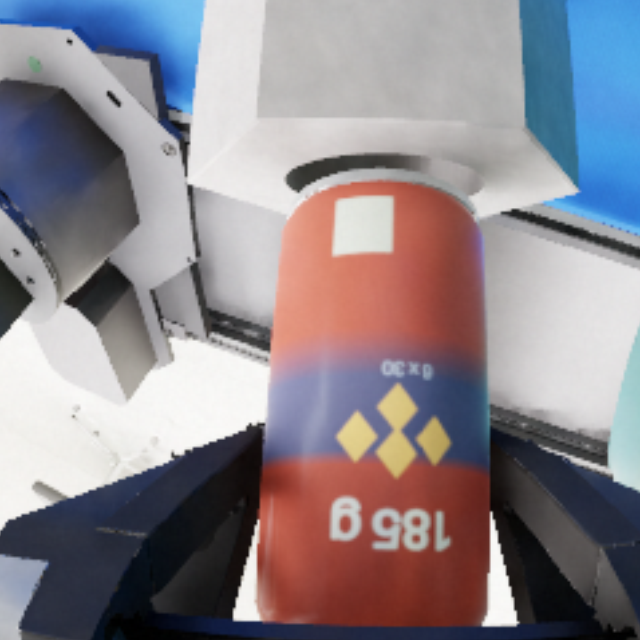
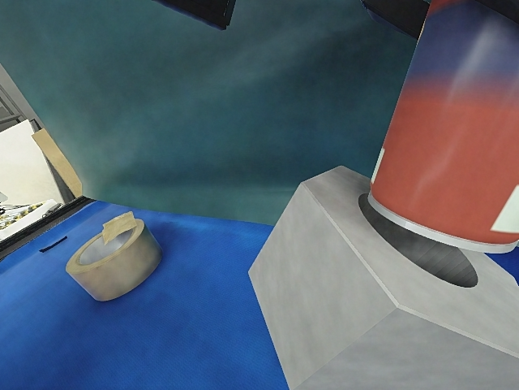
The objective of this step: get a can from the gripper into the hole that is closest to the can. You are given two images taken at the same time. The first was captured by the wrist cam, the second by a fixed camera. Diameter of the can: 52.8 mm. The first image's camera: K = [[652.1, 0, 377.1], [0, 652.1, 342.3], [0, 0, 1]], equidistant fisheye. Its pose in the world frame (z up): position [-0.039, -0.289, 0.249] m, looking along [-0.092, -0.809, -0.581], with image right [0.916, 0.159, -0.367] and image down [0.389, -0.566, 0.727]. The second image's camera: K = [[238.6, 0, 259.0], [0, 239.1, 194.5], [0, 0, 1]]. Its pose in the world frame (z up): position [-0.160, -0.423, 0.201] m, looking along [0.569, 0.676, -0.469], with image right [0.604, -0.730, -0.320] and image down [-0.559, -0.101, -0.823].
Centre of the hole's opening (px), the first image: (384, 184)
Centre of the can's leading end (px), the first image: (382, 222)
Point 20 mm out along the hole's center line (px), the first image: (383, 256)
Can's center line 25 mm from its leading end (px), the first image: (380, 308)
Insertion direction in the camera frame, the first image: [0.02, -1.00, 0.03]
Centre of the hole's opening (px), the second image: (413, 232)
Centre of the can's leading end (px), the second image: (431, 215)
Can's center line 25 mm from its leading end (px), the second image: (459, 156)
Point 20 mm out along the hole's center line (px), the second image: (449, 196)
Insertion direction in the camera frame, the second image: [-0.38, 0.77, 0.51]
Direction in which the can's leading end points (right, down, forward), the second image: [-0.14, 0.91, 0.39]
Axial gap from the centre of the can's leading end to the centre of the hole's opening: 10 mm
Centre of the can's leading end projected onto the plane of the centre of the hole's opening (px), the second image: (413, 232)
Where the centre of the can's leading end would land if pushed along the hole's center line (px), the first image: (383, 184)
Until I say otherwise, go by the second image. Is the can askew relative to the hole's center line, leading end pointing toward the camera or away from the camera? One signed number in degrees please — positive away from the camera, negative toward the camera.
4
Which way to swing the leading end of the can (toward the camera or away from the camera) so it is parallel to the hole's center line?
Toward
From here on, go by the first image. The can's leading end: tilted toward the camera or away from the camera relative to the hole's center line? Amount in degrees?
Away, 18°
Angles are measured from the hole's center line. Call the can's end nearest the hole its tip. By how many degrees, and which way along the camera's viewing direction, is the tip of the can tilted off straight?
18° away from the camera
